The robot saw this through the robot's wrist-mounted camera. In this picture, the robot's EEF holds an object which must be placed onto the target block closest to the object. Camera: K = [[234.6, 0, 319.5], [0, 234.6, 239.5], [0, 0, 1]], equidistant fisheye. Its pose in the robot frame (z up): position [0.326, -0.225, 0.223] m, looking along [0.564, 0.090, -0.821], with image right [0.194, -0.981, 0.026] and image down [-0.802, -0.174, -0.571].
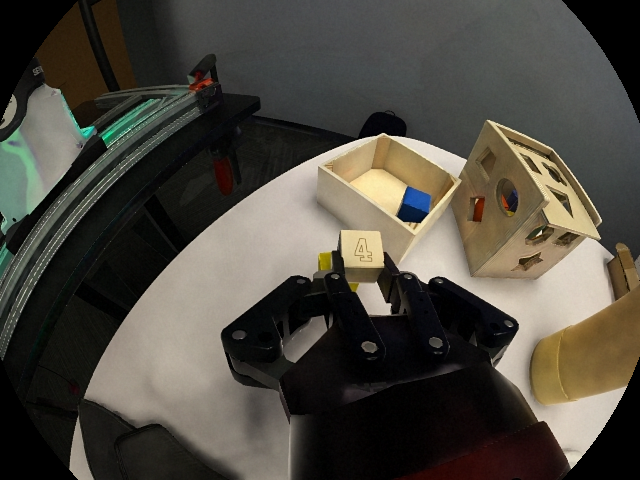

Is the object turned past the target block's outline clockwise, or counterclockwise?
clockwise

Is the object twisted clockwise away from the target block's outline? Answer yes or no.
Yes

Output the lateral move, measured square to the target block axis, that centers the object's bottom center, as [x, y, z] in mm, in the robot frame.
[0.4, 12.6, 0.0]

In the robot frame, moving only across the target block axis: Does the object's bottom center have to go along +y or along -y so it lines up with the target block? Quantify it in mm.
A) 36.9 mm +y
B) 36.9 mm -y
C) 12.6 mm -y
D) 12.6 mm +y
D

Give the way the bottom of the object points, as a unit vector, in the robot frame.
[0.04, 0.01, -1.00]

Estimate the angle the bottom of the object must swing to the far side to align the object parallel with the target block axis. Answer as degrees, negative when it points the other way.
-2

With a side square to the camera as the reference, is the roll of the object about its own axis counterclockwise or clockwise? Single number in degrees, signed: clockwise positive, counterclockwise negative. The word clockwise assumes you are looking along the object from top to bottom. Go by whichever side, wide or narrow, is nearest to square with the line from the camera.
-21

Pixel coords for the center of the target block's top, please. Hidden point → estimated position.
(339, 266)

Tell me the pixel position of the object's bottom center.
(355, 266)

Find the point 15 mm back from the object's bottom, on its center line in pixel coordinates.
(359, 257)

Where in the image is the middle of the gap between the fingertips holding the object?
(358, 262)

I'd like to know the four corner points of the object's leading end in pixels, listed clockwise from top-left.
(336, 249), (372, 250), (375, 283), (337, 283)

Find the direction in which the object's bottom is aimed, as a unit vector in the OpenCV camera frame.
[-0.03, 0.54, 0.84]

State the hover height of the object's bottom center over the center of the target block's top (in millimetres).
5.6 mm

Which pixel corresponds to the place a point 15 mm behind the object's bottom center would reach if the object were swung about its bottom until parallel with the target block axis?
(358, 256)

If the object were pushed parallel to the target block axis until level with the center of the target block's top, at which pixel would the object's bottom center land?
(354, 269)

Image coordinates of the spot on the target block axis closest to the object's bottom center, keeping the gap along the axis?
(340, 263)

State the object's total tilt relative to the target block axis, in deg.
2 degrees
